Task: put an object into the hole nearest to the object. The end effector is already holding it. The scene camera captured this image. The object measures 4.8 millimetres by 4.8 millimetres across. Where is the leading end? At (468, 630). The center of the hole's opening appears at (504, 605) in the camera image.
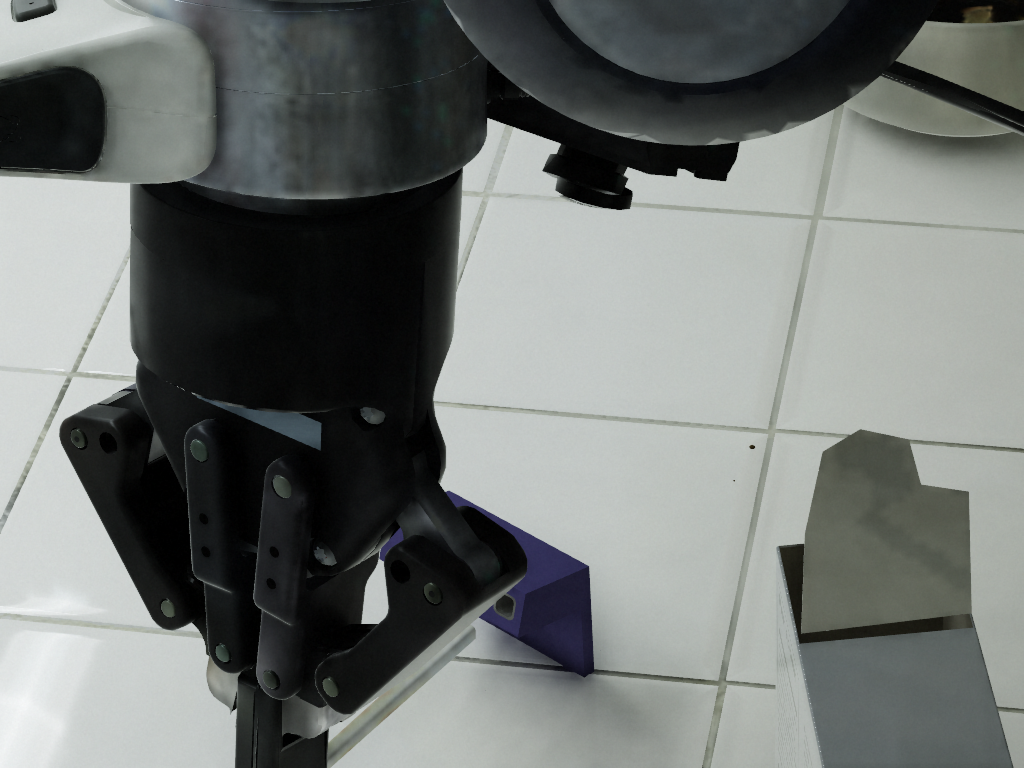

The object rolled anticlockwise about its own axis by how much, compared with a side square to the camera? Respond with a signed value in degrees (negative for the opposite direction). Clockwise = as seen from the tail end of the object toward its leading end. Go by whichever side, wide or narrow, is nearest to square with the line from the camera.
+35

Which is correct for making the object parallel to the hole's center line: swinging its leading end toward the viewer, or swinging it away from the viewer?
Away

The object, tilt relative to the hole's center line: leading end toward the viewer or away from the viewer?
Toward

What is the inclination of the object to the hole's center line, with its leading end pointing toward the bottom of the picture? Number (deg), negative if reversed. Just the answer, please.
-15

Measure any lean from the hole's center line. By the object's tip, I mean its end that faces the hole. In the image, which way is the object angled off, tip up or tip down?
Tip up
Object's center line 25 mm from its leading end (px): (410, 682)
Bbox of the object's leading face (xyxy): [461, 620, 475, 640]
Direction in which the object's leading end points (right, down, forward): [0.60, -0.50, 0.63]
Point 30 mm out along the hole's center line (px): (431, 637)
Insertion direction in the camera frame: [0.64, -0.23, 0.73]
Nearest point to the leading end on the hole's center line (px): (465, 622)
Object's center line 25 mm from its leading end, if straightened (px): (405, 658)
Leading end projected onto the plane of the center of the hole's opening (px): (508, 613)
